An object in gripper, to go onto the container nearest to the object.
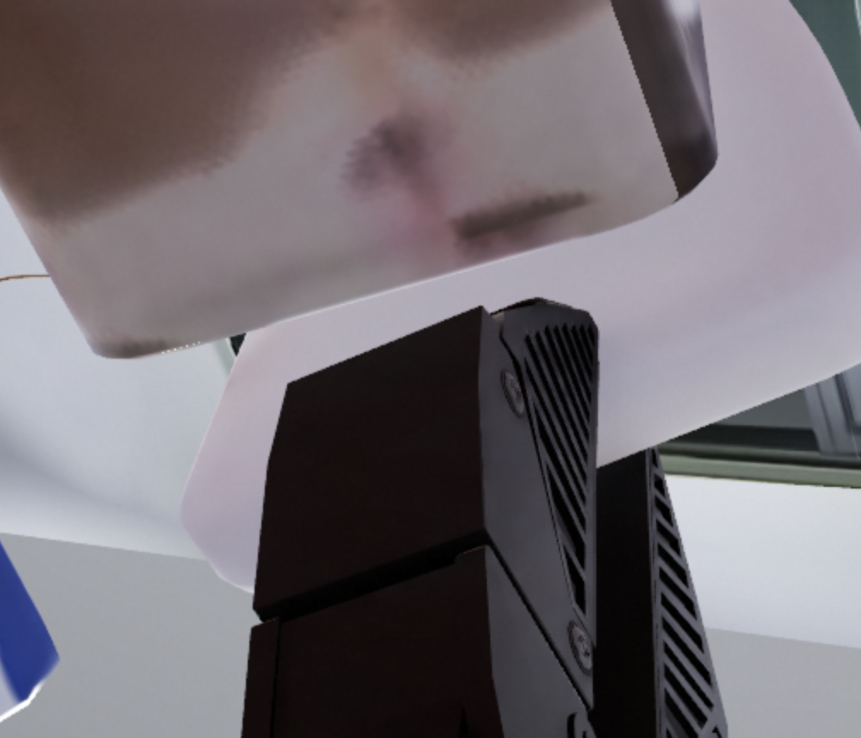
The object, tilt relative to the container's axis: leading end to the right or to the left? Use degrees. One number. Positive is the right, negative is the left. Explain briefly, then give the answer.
Leading end at (471, 184)
20 mm back along its center line: (517, 270)
If it were straight, that would be at (504, 276)
The difference has a component of 14.3 px to the right
At about 5.12 px/mm, that's 14.3 / 5.12 = 2.8 mm
Its tail end leans asin(2.8 / 20) = 8° that way, so its leading end points to the left
=> -8
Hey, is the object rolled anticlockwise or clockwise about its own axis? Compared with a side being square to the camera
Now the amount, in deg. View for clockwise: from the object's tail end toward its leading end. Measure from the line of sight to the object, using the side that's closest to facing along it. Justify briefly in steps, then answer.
Across its leading end, its midline runs from (251, 285) to (715, 73)
Square to the camera, that would run from (246, 307) to (703, 58)
So it's rolled about 13° anticlockwise
=> anticlockwise, 13°
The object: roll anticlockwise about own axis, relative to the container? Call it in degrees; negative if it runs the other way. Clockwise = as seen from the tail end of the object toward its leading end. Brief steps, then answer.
Across its leading end, its midline runs from (251, 285) to (715, 73)
Matched to the container, that would run from (253, 280) to (715, 77)
So it's rolled about 3° clockwise
=> -3
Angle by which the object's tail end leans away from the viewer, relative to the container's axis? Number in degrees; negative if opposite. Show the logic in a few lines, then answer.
Leading end at (471, 184)
20 mm back along its center line: (517, 270)
If it were straight, that would be at (504, 276)
The difference has a component of 0.3 px away from the viewer
At about 1.91 px/mm, that's 0.3 / 1.91 = 0.2 mm
Its tail end leans asin(0.2 / 20) = 1° that way, so its leading end points toward the viewer
=> 1
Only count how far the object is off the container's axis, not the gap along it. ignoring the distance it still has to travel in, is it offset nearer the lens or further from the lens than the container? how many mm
nearer the lens, 7.1 mm
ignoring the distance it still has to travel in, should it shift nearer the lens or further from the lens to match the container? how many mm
further from the lens, 7.1 mm
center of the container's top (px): (443, 129)
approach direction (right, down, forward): [-0.33, -0.85, -0.41]
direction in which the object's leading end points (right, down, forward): [-0.46, -0.79, -0.41]
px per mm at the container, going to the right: 5.2
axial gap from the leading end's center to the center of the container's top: 10.1 mm
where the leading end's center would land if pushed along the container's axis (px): (454, 136)
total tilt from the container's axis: 8°
